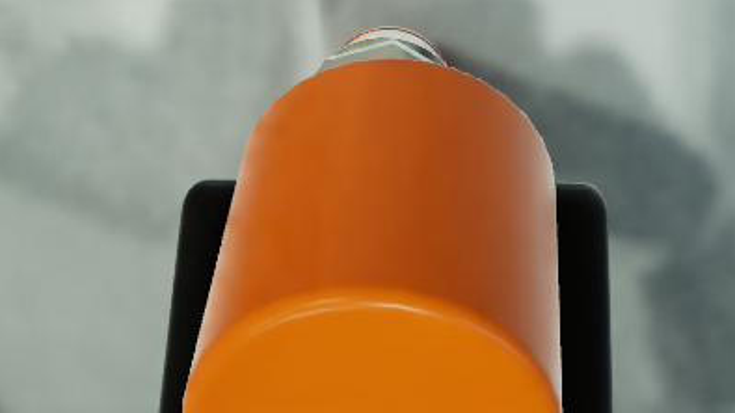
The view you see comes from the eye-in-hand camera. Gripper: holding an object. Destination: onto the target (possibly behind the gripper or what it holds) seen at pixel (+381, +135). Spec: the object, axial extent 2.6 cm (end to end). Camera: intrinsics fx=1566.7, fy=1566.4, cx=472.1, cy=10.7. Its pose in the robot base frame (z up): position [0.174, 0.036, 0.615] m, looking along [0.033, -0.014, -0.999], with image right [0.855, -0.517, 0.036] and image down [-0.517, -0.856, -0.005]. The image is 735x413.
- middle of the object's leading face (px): (398, 181)
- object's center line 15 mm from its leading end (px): (384, 316)
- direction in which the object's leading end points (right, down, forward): [0.03, -0.53, 0.85]

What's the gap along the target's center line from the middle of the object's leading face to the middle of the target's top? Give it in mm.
Can't tell exactly from nearly end-on: about 26 to 43 mm. A look from the side would help.
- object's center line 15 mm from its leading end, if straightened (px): (395, 204)
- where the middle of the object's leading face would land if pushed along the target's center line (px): (403, 141)
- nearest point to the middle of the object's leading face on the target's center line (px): (369, 174)

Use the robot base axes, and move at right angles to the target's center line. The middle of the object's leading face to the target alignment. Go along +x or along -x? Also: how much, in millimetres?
2 mm -x

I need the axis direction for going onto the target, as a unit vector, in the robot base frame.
[0.00, 0.00, -1.00]

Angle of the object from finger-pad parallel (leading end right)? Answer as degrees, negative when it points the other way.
1

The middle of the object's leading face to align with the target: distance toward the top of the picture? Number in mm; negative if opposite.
1

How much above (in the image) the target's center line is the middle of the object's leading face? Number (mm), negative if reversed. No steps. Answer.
-1

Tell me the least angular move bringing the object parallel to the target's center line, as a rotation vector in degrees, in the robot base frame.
[-26, 20, 0]

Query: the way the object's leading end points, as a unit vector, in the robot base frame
[0.33, 0.43, -0.84]

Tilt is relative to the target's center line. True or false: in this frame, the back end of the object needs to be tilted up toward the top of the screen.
True

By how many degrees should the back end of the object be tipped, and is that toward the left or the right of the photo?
3°, toward the right.

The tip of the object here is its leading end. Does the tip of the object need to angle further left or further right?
Further left
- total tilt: 33 deg
